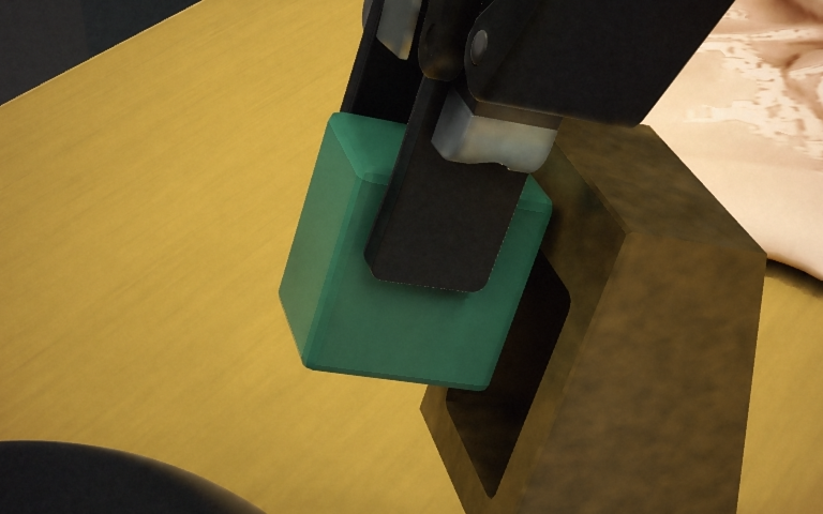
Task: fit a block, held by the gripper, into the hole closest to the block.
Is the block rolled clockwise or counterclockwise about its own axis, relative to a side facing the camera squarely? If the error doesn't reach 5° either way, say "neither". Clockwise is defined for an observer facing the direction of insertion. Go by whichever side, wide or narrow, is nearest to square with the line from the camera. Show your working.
Across its leading end, its midline runs from (468, 356) to (533, 172)
Square to the camera, that would run from (483, 370) to (516, 162)
So it's rolled about 25° clockwise
Final answer: Clockwise

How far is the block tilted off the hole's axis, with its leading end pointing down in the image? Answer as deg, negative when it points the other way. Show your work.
Leading end at (499, 266)
30 mm back along its center line: (354, 243)
If it were straight, that would be at (354, 245)
The difference has a component of 1.9 px up in the image
At about 5.37 px/mm, that's 1.9 / 5.37 = 0.4 mm
Its back end leans asin(0.4 / 30) = 1° that way, so its leading end points down in the image
Final answer: +1

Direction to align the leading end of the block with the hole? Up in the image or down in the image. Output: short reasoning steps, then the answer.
Leading end at (499, 266), hole at (503, 354)
Gap along the axis ≈ 1.7 mm
Pushed straight in, it lands at (507, 268)
Its miss has a component of 86.7 px up in the image
Scale that way ≈ 5.19 px/mm
Offset = 86.7 / 5.19 = 16.7 mm
Final answer: Down

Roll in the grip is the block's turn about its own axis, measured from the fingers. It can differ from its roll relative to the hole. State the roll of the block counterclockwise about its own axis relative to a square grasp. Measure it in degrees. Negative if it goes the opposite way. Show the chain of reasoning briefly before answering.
Across its leading end, its midline runs from (468, 356) to (533, 172)
Square in the fingers, that would run from (467, 354) to (534, 173)
So it's rolled about 2° counterclockwise
Final answer: +2

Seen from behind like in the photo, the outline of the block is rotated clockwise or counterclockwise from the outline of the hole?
counterclockwise

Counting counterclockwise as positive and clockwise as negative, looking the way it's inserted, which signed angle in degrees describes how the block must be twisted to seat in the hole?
-2°

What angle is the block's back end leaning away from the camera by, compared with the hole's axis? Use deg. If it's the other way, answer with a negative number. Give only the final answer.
0

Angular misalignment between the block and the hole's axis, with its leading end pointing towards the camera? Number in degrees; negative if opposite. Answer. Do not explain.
0

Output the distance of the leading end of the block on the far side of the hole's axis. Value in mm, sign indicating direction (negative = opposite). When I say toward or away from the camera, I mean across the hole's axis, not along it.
+3.0

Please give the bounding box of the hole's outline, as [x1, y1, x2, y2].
[443, 209, 573, 504]

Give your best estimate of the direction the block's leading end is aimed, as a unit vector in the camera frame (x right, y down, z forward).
[0.92, 0.15, 0.35]

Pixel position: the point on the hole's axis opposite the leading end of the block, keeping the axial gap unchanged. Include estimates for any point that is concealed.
(495, 353)
